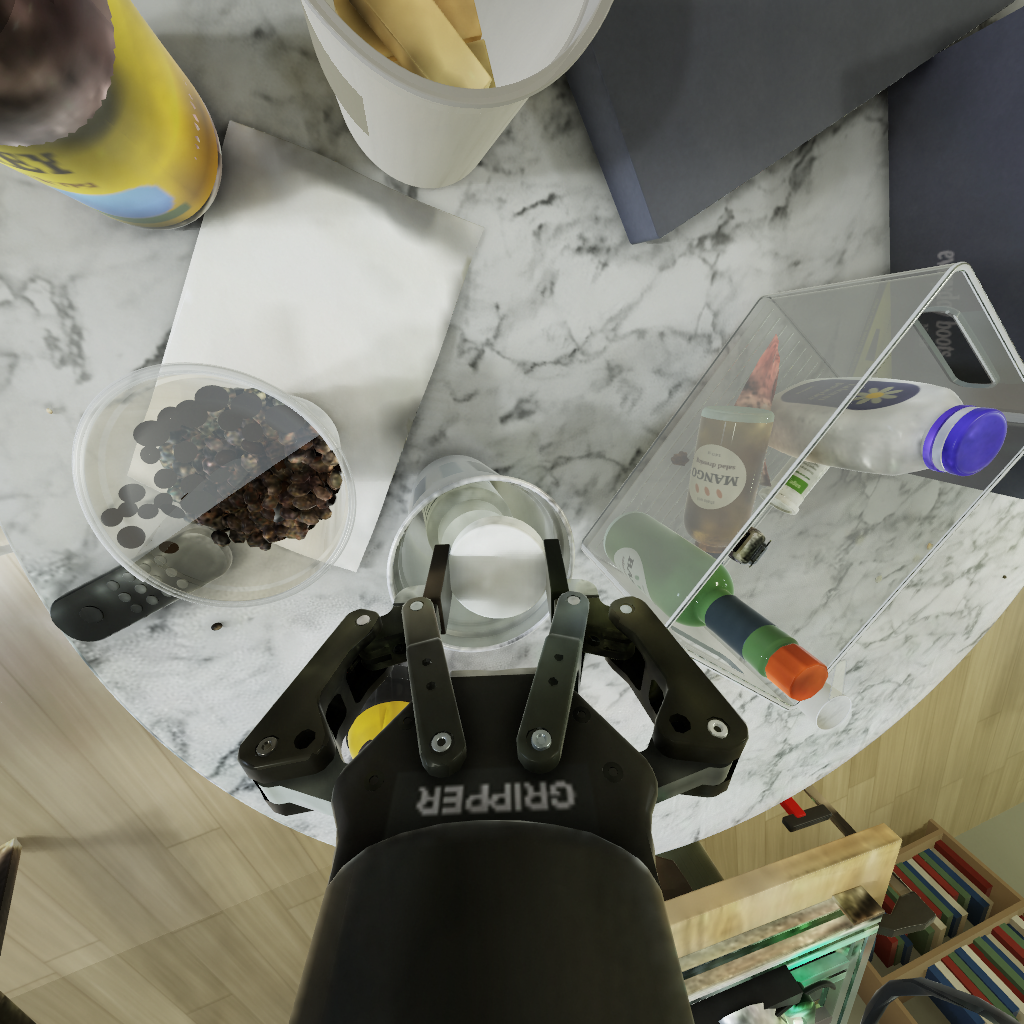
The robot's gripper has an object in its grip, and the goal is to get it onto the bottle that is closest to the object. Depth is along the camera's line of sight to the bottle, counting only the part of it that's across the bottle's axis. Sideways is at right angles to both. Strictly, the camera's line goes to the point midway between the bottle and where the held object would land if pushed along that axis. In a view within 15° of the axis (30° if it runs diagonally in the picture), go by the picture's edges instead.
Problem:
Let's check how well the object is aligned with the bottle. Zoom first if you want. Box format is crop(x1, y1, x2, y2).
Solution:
crop(400, 450, 600, 650)
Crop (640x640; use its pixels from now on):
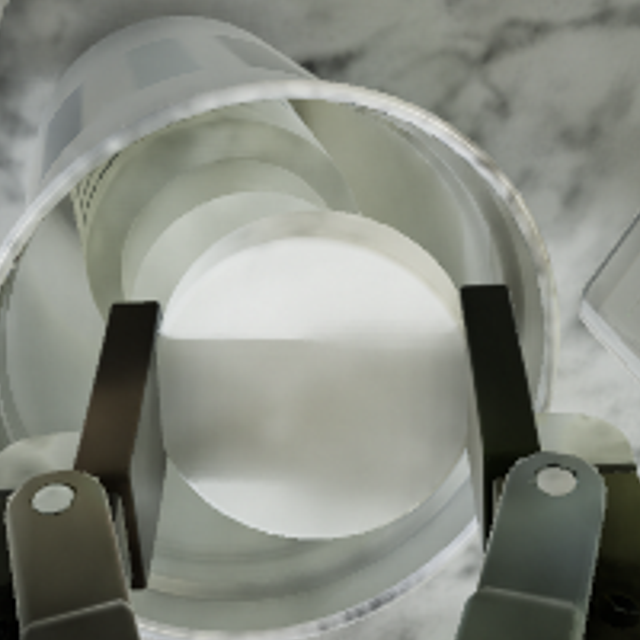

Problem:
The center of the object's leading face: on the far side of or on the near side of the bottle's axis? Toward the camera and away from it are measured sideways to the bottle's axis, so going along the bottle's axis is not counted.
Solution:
Near side

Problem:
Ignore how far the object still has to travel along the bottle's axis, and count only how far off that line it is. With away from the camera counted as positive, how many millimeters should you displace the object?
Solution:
3.3 mm

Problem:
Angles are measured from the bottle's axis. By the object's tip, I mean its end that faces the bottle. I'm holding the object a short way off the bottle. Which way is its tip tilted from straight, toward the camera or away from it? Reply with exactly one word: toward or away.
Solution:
away

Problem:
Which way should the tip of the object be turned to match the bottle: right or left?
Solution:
Left

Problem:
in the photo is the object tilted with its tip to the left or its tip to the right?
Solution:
right

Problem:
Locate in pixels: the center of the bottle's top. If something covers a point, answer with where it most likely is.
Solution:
[250, 302]

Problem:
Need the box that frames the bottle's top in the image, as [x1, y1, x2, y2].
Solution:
[132, 192, 364, 407]

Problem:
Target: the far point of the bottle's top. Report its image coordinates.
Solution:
[296, 395]

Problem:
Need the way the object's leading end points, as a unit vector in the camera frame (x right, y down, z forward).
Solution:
[0.01, -0.29, 0.96]

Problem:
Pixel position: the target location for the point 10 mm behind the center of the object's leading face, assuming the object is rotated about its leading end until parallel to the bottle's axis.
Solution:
[332, 389]

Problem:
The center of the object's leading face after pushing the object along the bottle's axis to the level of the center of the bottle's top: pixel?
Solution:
[272, 272]

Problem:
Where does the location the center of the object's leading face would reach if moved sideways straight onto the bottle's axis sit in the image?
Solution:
[291, 392]
